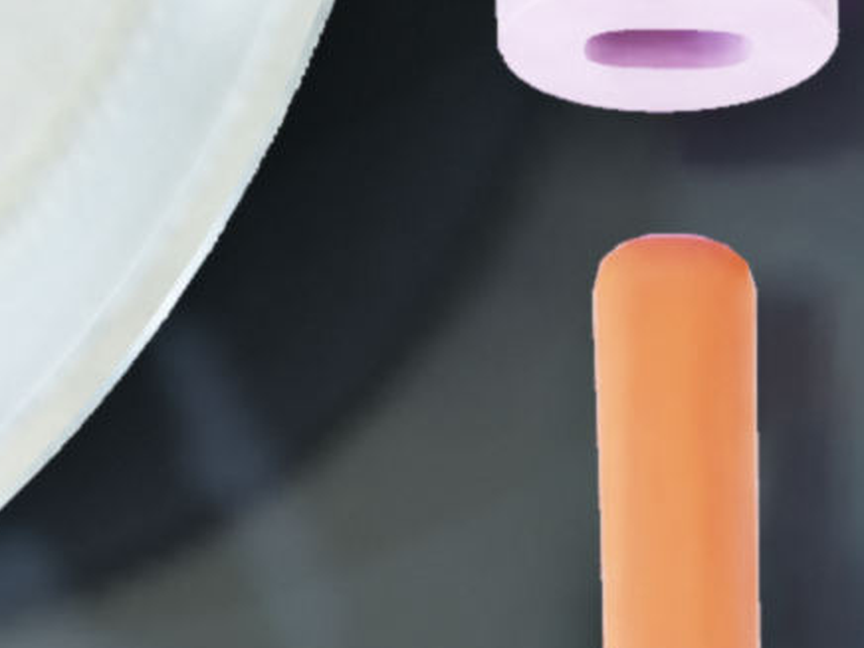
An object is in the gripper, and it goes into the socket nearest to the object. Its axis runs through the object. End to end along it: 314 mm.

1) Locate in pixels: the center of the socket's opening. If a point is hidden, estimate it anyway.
[669, 49]
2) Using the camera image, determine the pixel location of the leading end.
[673, 243]
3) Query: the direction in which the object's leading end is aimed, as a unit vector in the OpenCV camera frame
[-0.03, -0.95, 0.30]
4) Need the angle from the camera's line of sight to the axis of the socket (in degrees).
67°
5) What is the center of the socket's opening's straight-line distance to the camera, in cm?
19.2 cm
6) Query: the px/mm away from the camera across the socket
3.9
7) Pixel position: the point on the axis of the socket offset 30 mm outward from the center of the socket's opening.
[679, 331]
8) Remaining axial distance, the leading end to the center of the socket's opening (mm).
20.7 mm
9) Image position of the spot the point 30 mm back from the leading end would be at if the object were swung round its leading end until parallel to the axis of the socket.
[683, 533]
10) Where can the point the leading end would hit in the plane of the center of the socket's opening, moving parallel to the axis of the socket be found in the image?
[666, 50]
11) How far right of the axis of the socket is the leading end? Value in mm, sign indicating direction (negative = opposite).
-0.3
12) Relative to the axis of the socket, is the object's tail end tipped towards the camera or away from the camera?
Towards
